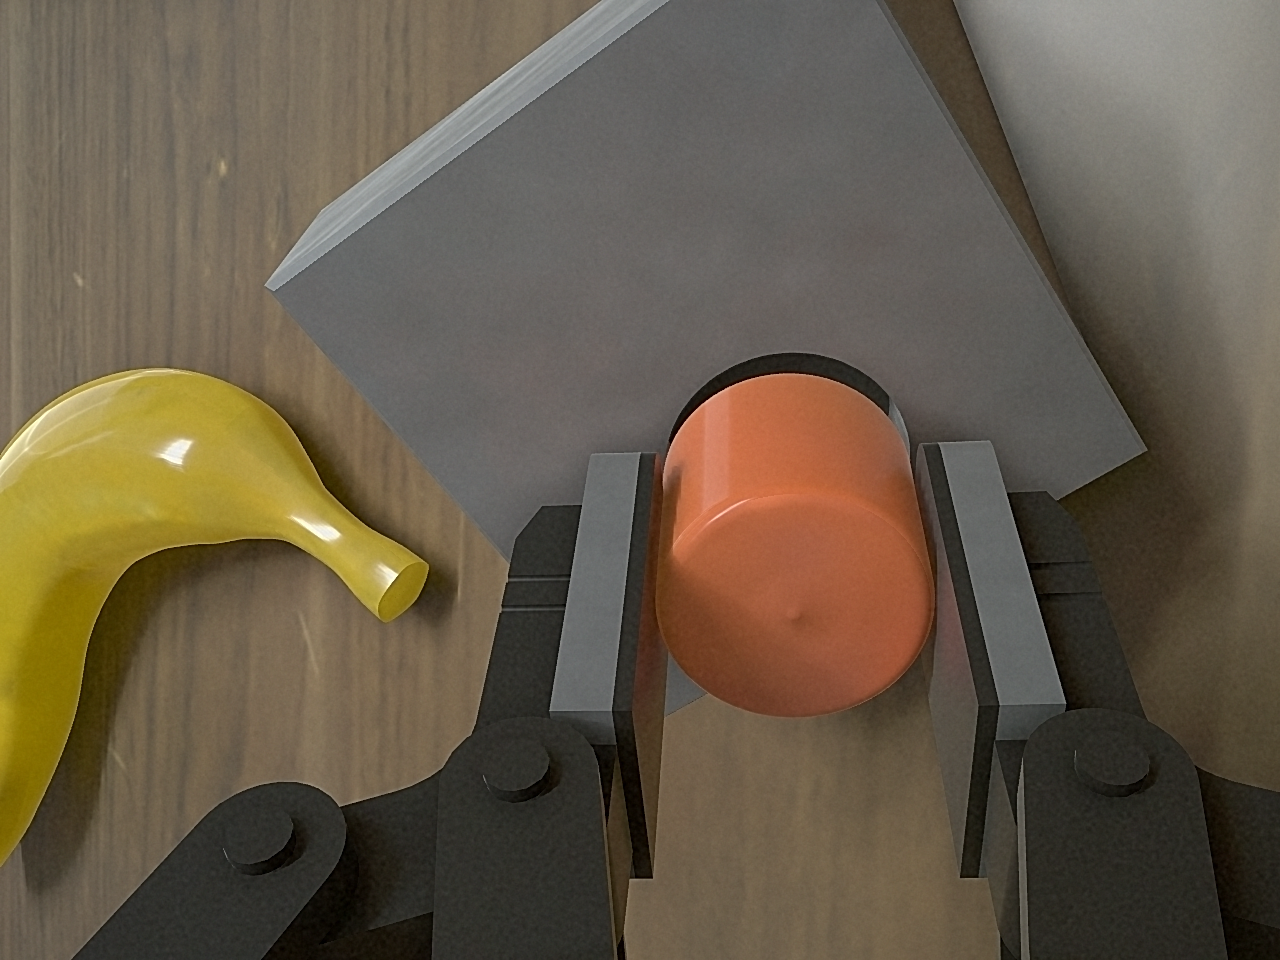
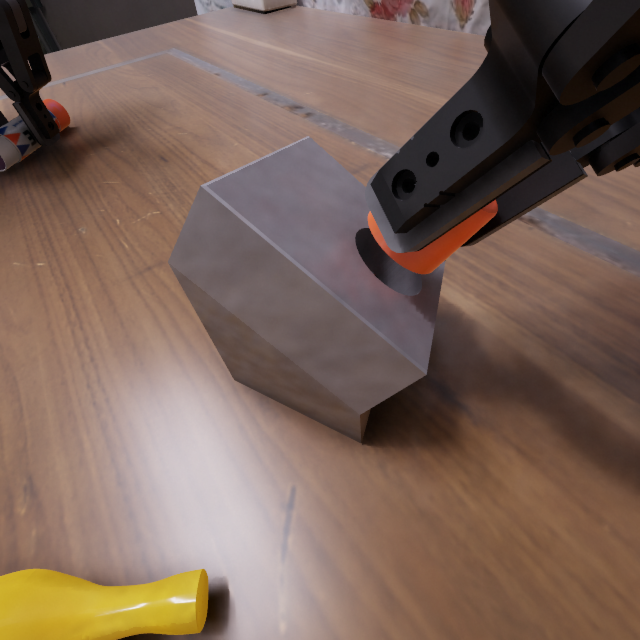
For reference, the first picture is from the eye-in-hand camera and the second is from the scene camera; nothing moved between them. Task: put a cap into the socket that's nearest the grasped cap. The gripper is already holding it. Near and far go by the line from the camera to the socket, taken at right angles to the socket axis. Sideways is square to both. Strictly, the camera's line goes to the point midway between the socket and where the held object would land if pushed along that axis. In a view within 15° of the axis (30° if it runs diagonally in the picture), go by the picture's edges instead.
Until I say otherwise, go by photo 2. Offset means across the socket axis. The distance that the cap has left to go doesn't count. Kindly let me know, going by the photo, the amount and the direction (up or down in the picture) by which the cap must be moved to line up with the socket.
Down, 2 mm
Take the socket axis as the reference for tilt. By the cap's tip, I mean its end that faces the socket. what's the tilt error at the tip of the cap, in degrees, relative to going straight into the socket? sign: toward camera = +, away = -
-3°
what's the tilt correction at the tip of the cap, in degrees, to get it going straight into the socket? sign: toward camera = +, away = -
+3°
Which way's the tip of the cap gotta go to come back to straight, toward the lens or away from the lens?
Toward
